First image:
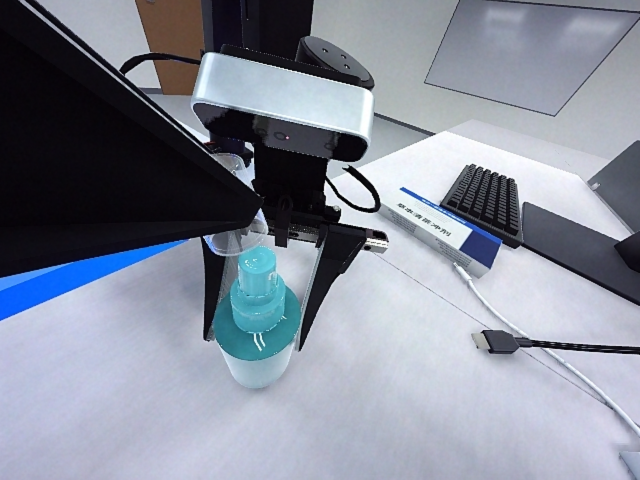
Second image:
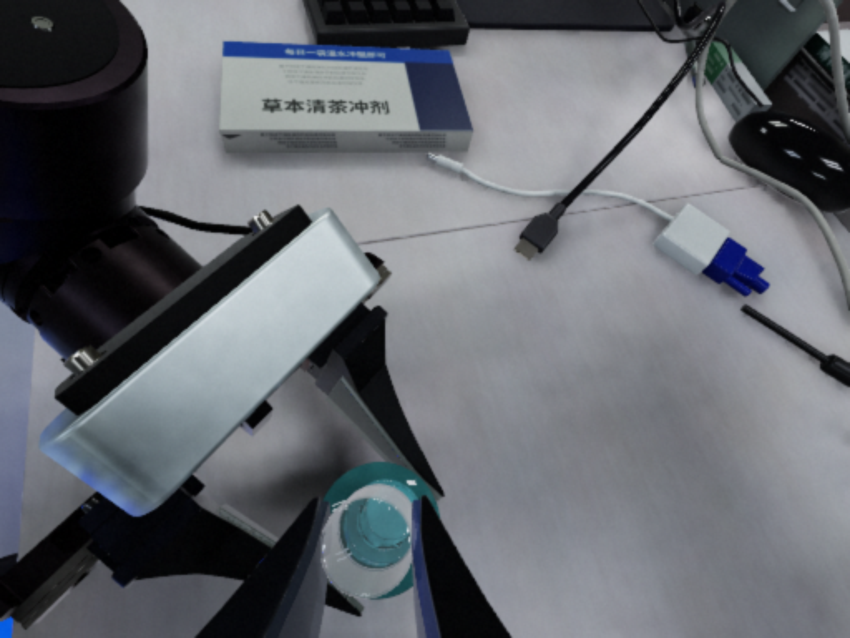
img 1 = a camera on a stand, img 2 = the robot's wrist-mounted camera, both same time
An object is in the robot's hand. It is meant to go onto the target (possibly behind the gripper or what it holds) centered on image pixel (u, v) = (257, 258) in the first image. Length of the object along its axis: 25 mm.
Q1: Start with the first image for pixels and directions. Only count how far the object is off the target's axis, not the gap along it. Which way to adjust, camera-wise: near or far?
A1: Near.
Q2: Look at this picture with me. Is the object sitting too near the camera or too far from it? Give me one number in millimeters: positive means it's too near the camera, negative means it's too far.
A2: -3 mm
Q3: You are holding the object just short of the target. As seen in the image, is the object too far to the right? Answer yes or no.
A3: No
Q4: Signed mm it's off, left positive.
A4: 6 mm
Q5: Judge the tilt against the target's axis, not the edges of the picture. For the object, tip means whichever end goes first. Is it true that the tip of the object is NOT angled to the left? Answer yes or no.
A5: yes
